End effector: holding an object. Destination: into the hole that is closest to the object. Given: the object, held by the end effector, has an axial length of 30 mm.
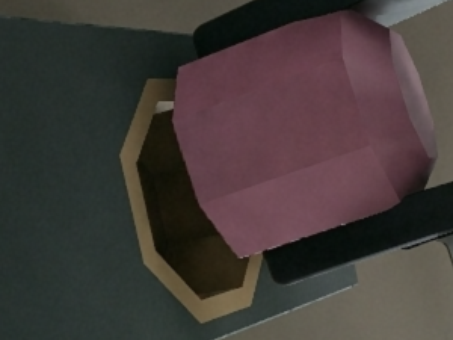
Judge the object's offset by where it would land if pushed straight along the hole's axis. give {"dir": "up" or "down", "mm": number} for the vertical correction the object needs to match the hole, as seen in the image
{"dir": "down", "mm": 4.3}
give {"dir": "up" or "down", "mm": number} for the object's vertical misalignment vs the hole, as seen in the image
{"dir": "up", "mm": 4.3}
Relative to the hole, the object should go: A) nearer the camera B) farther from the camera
B
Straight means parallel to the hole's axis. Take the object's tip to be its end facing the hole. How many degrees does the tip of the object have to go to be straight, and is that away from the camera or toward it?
11°, away from the camera
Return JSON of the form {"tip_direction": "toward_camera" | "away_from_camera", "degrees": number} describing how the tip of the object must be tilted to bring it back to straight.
{"tip_direction": "away_from_camera", "degrees": 11}
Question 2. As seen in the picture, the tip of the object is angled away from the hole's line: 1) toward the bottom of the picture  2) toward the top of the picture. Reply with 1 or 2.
1
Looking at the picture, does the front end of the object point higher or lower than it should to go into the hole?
lower
